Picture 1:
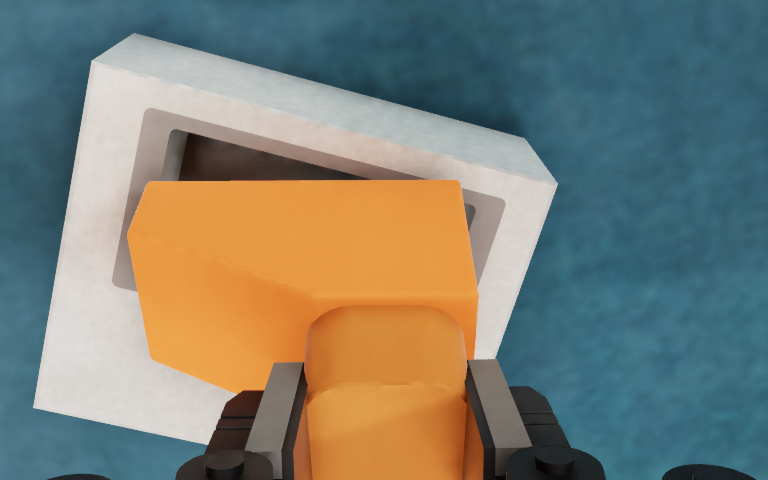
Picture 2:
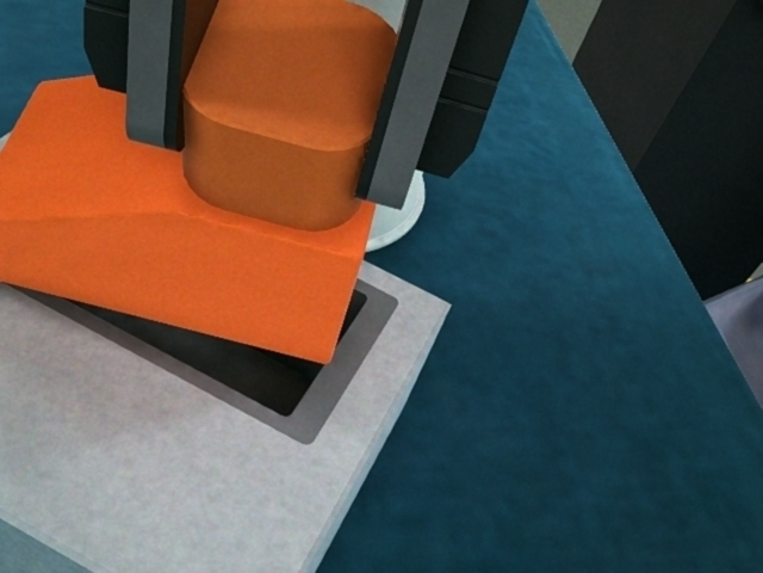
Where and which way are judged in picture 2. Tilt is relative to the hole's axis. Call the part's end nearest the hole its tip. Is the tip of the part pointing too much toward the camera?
No
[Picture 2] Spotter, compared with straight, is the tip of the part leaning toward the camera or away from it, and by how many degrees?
Away from the camera, 13°
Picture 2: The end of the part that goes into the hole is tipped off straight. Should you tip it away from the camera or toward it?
toward
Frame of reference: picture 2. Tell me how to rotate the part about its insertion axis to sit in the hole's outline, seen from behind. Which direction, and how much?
Clockwise, 16 degrees
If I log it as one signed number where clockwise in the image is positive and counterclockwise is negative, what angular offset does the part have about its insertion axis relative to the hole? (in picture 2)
-16°
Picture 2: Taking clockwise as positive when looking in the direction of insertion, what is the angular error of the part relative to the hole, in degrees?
-16°
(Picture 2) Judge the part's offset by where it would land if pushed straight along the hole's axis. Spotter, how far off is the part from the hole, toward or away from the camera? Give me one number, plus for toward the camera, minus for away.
-1.5 mm
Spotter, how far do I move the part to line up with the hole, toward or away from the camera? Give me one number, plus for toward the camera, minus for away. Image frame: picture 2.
+1.5 mm
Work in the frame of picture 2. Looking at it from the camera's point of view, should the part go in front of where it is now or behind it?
front
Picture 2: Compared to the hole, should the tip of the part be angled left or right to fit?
Left.
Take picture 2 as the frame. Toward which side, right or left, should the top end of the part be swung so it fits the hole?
right
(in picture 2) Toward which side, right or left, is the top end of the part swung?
left
